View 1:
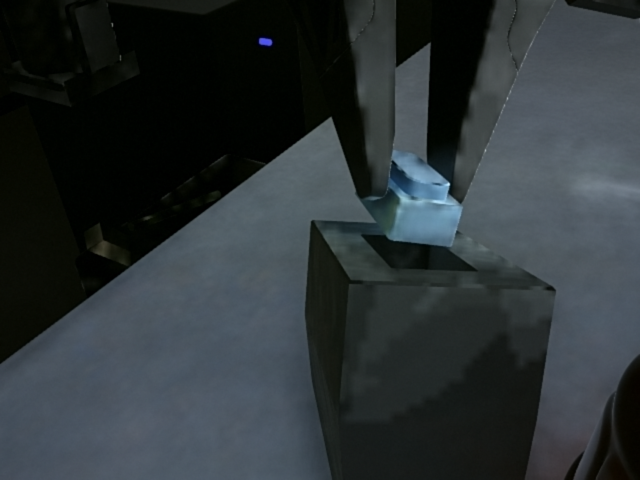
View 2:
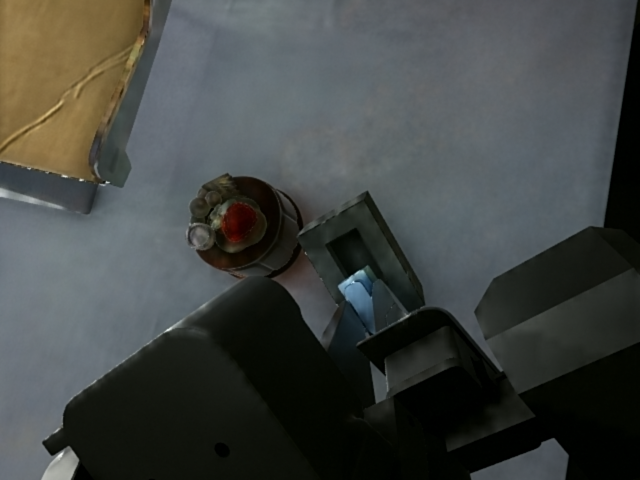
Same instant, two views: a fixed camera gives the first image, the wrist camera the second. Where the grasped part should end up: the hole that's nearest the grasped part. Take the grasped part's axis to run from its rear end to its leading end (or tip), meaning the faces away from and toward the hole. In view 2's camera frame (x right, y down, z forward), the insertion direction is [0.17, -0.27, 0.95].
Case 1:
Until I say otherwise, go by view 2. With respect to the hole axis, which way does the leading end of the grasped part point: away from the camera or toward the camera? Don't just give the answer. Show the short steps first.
Leading end at (373, 299)
10 mm back along its center line: (368, 305)
If it were straight, that would be at (372, 307)
The difference has a component of 1.4 px toward the camera
At about 1.92 px/mm, that's 1.4 / 1.92 = 0.7 mm
Its rear end leans asin(0.7 / 10) = 4° that way, so its leading end points away from the camera
Answer: Away
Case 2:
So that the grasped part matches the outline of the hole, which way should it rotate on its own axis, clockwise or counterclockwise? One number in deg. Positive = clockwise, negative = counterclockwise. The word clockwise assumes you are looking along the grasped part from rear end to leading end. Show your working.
Across its leading end, its midline runs from (355, 273) to (390, 326)
Matched to the hole, that would run from (358, 271) to (387, 327)
So it's rolled about 6° counterclockwise
Answer: 6
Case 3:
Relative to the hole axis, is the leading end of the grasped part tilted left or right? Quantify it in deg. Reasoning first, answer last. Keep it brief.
Leading end at (373, 299)
10 mm back along its center line: (368, 305)
If it were straight, that would be at (372, 307)
The difference has a component of 4.3 px left
At about 2.11 px/mm, that's 4.3 / 2.11 = 2.0 mm
Its rear end leans asin(2.0 / 10) = 12° that way, so its leading end points right
Answer: 12° right
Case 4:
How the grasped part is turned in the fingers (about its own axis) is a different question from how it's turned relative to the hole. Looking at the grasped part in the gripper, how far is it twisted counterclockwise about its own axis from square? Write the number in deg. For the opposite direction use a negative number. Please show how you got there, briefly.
Across its leading end, its midline runs from (355, 273) to (390, 326)
Square in the fingers, that would run from (355, 272) to (390, 326)
So it's rolled about 0°
Answer: 0
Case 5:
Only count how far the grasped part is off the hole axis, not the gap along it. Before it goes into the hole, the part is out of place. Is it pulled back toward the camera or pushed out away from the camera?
Pushed out
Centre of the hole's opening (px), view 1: (413, 250)
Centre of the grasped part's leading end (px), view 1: (399, 218)
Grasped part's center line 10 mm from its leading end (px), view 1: (409, 181)
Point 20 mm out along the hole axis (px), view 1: (422, 162)
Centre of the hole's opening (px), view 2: (357, 264)
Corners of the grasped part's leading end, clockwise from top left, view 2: (343, 280), (368, 264), (404, 318), (377, 333)
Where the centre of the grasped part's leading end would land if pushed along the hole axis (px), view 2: (373, 296)
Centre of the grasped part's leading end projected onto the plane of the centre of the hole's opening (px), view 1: (398, 234)
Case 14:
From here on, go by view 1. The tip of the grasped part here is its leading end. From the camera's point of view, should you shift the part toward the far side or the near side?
The near side
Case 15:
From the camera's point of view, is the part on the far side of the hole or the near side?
The far side
